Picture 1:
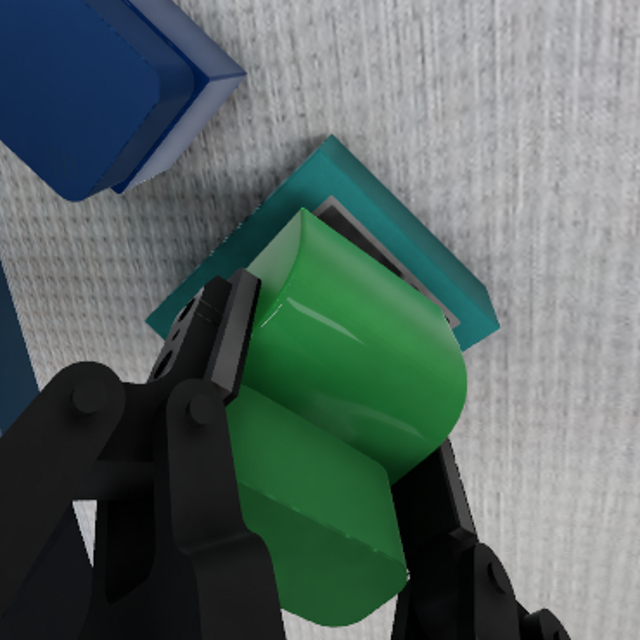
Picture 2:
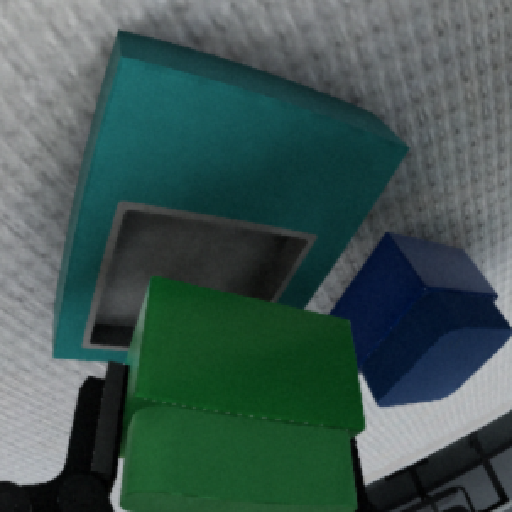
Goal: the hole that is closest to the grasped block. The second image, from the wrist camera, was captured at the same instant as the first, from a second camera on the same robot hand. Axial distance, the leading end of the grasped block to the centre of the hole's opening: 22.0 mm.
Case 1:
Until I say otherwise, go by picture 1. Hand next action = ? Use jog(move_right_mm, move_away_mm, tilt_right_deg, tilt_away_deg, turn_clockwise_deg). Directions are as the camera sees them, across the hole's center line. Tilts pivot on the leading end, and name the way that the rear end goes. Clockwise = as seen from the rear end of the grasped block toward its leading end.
jog(5.1, 8.8, -15, 0, 4)
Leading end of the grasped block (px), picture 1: (314, 322)
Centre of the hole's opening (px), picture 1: (332, 308)
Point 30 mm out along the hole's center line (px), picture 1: (318, 364)
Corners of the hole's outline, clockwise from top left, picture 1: (227, 297), (331, 203), (451, 321), (334, 400)
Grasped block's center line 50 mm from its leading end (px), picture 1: (324, 477)
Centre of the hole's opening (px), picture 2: (192, 295)
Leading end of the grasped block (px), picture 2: (224, 353)
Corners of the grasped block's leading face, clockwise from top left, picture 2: (151, 274), (351, 319), (272, 404), (120, 378)
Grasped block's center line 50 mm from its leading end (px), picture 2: (221, 497)
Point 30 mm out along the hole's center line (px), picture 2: (210, 363)
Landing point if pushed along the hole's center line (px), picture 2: (210, 306)
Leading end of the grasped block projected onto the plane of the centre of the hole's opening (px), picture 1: (325, 286)
